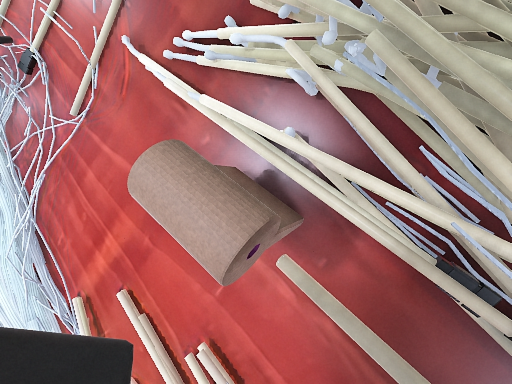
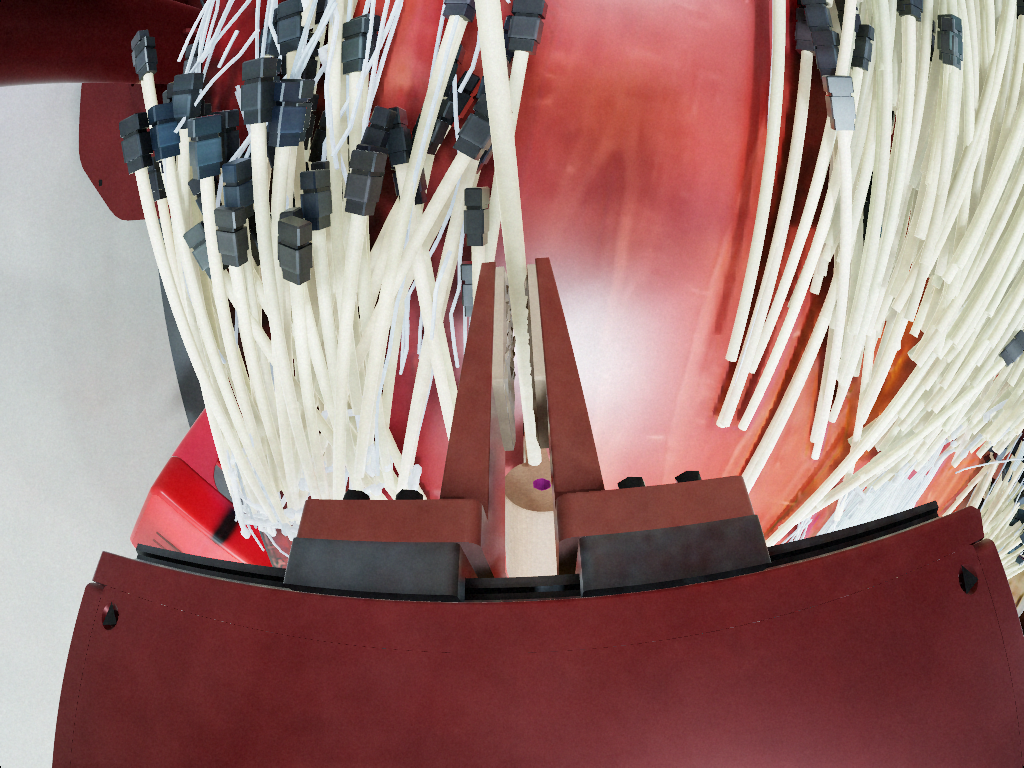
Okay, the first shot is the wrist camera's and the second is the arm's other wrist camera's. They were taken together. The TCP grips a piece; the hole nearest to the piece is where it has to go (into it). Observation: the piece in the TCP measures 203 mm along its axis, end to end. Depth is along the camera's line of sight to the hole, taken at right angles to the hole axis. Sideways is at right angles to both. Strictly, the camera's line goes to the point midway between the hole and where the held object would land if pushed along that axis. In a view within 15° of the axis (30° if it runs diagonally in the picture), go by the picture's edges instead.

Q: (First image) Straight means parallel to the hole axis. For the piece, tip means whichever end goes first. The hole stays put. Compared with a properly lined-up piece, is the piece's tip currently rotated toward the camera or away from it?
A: The tip is rotated 14.7° away from the camera.
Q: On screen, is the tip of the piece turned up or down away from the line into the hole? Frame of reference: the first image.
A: up
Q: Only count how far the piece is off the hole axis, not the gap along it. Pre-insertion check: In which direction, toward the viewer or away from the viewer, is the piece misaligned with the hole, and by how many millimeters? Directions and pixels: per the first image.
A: Away from the viewer, 2 mm
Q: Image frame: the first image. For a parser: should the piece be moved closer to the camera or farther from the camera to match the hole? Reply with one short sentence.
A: It should be moved closer to the camera.
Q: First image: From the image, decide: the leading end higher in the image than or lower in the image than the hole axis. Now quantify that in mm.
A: Higher, 4 mm
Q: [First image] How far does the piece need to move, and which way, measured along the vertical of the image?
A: 4 mm toward the bottom
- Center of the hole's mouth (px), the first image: (253, 251)
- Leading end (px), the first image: (281, 260)
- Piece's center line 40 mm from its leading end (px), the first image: (396, 367)
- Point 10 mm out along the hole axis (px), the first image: (276, 271)
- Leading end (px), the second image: (534, 460)
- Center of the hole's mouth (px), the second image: (541, 484)
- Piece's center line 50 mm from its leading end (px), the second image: (524, 353)
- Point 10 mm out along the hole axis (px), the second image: (542, 463)
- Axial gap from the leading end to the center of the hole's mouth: 9 mm
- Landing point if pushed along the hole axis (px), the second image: (534, 478)
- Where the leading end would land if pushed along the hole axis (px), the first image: (261, 243)
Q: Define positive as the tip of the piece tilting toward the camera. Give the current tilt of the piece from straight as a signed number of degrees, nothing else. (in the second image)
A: -14.6
